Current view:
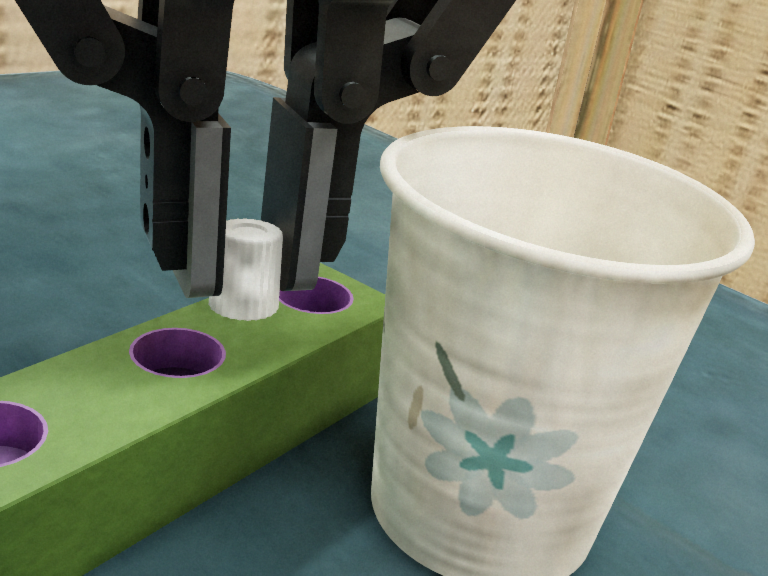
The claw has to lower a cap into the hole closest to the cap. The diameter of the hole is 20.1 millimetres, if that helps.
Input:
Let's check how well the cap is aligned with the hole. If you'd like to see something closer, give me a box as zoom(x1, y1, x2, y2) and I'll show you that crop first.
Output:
zoom(70, 140, 450, 520)
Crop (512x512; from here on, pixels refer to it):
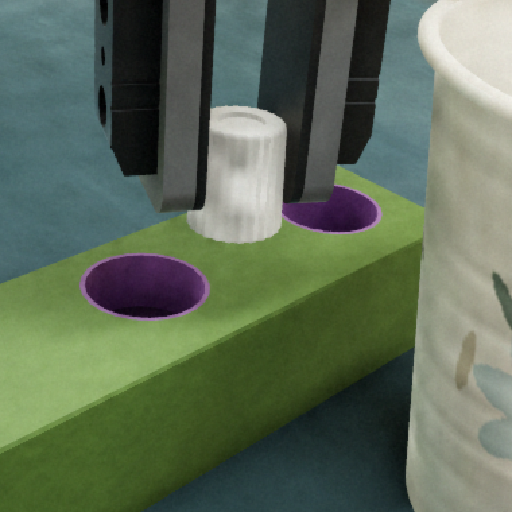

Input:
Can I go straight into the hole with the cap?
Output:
No. Swing the cap's top 4 deg to the near side, pivoting on its lower end. Move the cap 13.5 mm left and 7.6 mm to the far side. Then slide it straight in.

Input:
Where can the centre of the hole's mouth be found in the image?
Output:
[145, 285]

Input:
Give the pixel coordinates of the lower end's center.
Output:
[233, 224]

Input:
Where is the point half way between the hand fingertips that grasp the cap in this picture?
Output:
[233, 142]

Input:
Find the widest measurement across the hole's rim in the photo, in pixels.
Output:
121

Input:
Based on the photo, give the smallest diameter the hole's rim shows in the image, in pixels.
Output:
62

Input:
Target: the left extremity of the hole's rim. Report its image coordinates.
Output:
[84, 281]

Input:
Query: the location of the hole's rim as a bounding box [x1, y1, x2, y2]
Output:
[84, 255, 205, 317]

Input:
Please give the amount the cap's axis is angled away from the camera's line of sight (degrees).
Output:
65

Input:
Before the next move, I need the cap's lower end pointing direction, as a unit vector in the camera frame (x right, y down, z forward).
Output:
[-0.13, 0.91, 0.39]

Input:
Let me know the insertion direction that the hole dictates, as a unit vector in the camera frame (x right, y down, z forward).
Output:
[-0.16, 0.88, 0.45]

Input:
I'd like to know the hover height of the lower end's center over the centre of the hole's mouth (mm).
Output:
17.5

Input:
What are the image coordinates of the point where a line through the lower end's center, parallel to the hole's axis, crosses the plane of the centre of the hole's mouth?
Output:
[224, 314]

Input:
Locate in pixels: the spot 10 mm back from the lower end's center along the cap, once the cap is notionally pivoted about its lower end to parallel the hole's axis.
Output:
[239, 168]
